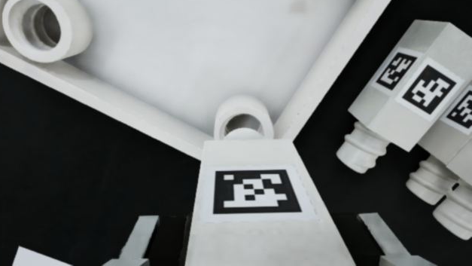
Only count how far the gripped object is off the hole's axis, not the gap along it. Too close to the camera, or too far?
Too close.

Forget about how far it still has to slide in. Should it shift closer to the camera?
No

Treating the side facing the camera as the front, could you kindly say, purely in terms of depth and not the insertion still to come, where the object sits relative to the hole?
In front of it
